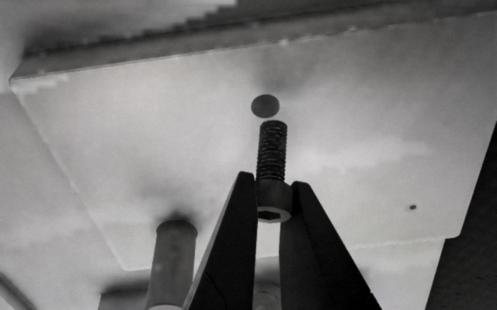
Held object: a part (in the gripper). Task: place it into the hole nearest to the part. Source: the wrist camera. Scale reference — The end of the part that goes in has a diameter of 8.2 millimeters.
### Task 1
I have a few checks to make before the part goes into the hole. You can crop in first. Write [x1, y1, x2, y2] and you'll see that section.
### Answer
[180, 70, 370, 260]
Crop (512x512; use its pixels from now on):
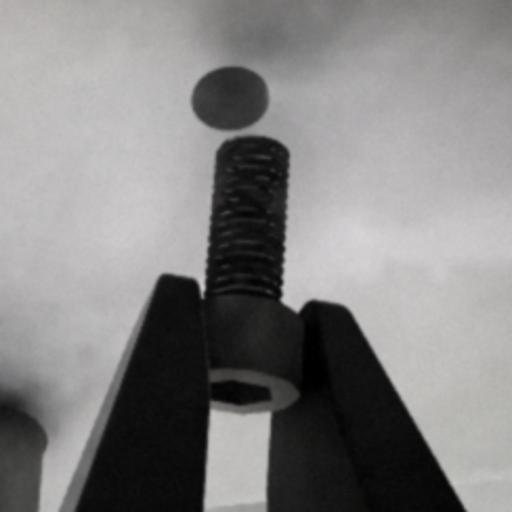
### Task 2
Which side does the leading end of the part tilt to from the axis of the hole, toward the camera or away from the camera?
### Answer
toward
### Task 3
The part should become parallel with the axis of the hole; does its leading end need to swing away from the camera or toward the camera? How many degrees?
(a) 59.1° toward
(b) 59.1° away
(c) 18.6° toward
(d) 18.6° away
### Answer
d
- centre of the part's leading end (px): (252, 152)
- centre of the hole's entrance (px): (230, 99)
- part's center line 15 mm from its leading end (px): (244, 272)
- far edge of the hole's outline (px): (234, 130)
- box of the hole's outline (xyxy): [192, 67, 269, 130]
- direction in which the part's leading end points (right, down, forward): [0.09, -0.88, 0.47]
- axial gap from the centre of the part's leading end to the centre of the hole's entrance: 10 mm
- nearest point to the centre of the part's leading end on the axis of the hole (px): (235, 150)
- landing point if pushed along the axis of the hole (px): (247, 101)
